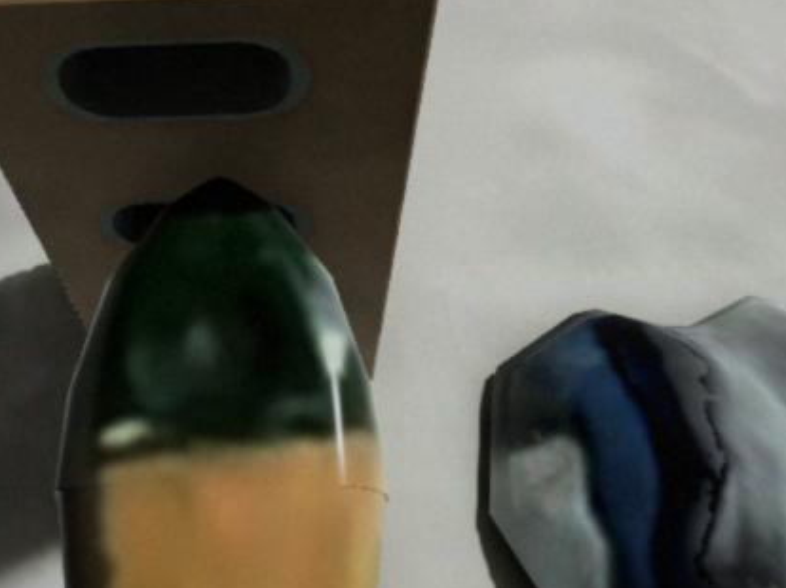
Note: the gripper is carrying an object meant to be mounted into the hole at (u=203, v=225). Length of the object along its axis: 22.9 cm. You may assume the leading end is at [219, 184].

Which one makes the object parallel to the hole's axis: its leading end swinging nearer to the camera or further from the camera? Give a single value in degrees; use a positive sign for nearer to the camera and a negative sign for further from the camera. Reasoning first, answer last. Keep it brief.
If it were straight, the object would be seen about 58° from end-on
It's seen about 59° from end-on
Its tail end leans 59 - 58 = 1° further from the camera, so its leading end points nearer to the camera
Answer: -1
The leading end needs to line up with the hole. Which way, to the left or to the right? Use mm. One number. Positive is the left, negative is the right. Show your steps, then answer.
Leading end at [219, 184], hole at [203, 225]
Gap along the axis ≈ 4.2 mm
Pushed straight in, it lands at [220, 159]
Its miss has a component of 14.5 px to the right
Scale that way ≈ 6.38 px/mm
Offset = 14.5 / 6.38 = 2.3 mm
Answer: +2.3
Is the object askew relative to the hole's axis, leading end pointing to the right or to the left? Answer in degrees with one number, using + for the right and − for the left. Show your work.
Leading end at [219, 184]
30 mm back along its center line: [219, 397]
If it were straight, that would be at [212, 395]
The difference has a component of 6.4 px to the right
At about 8.26 px/mm, that's 6.4 / 8.26 = 0.8 mm
Its tail end leans asin(0.8 / 30) = 2° that way, so its leading end points to the left
Answer: -2
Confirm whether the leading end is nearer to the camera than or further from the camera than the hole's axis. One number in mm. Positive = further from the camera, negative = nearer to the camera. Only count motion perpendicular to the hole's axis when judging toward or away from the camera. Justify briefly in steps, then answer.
Leading end at [219, 184], hole at [203, 225]
Gap along the axis ≈ 4.2 mm
Pushed straight in, it lands at [220, 159]
Its miss has a component of 66.1 px nearer to the camera
Scale that way ≈ 3.33 px/mm
Offset = 66.1 / 3.33 = 19.8 mm
Answer: -19.8
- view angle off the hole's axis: 61°
